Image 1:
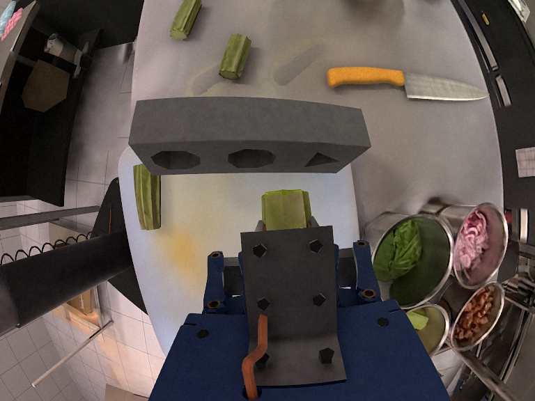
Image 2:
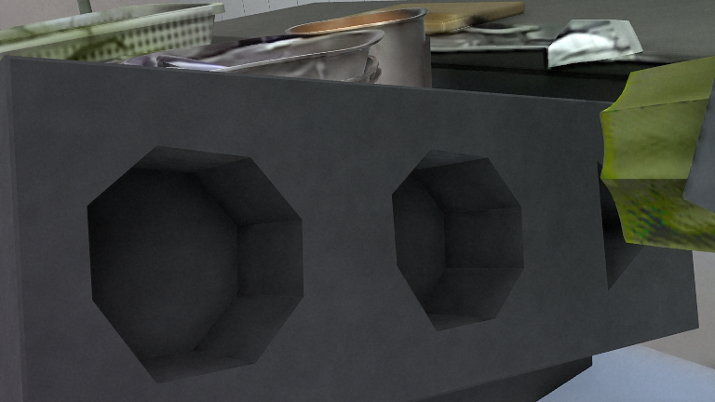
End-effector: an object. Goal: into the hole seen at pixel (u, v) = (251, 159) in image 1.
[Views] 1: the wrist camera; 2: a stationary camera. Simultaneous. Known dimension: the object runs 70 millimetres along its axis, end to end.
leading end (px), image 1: [283, 193]
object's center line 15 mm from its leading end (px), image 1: [285, 211]
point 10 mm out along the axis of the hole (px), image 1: [251, 169]
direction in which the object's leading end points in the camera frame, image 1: [-0.07, -0.99, 0.13]
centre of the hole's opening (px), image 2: [461, 238]
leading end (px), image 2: [643, 158]
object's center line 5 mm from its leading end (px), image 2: [664, 157]
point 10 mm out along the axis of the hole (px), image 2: [491, 236]
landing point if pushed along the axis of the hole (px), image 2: [519, 175]
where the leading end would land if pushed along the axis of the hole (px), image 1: [279, 152]
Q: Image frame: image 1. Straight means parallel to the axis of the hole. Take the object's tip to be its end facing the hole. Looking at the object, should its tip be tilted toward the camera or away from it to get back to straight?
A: away
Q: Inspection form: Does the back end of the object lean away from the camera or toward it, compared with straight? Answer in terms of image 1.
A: The back end leans 5° away from the camera.
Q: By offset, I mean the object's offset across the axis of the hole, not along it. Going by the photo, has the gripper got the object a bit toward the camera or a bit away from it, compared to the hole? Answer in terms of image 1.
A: A bit toward the camera, 9.8 mm.
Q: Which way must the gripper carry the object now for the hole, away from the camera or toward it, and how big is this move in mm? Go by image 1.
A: Away from the camera, 9.8 mm.
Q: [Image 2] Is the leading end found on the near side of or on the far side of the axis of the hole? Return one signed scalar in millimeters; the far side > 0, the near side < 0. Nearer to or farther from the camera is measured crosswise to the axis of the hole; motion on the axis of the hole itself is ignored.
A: 23.3
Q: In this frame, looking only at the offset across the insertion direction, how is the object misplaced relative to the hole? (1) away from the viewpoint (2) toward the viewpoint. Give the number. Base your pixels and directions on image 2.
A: 1
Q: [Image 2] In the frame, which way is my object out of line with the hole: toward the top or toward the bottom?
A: top
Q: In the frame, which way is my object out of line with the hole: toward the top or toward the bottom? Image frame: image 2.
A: top
